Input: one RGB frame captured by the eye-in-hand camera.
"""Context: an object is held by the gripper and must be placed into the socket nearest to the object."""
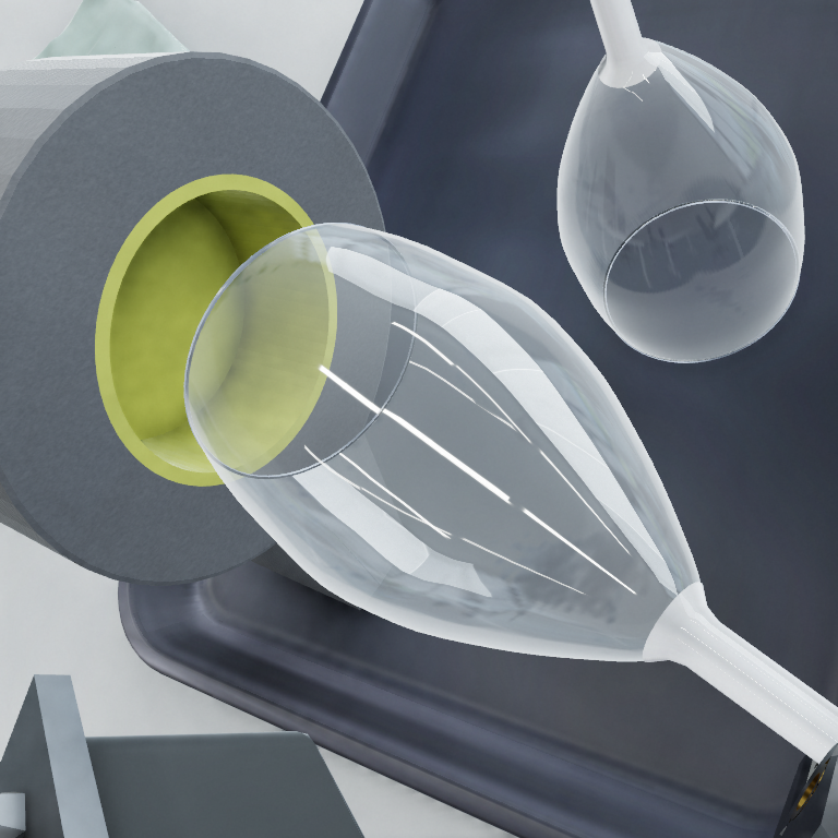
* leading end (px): (310, 357)
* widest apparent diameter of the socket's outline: 285 px
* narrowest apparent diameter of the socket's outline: 214 px
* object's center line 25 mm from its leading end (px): (371, 402)
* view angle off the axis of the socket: 43.2°
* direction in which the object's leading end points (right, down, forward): [-0.66, -0.47, 0.59]
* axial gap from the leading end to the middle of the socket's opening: 29 mm
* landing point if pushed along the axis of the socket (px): (232, 338)
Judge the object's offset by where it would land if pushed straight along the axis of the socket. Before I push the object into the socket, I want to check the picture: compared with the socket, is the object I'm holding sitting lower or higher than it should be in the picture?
lower
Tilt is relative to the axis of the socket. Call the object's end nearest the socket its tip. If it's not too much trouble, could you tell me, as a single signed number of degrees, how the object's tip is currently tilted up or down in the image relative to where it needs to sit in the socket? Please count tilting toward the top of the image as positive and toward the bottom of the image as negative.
+16.1°
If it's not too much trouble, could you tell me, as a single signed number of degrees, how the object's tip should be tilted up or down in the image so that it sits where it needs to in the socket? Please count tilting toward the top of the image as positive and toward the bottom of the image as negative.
-16.1°
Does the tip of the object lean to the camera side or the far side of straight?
It leans to the far side, by 5.6°.
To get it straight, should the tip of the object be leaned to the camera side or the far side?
Lean it 5.6° to the camera side.
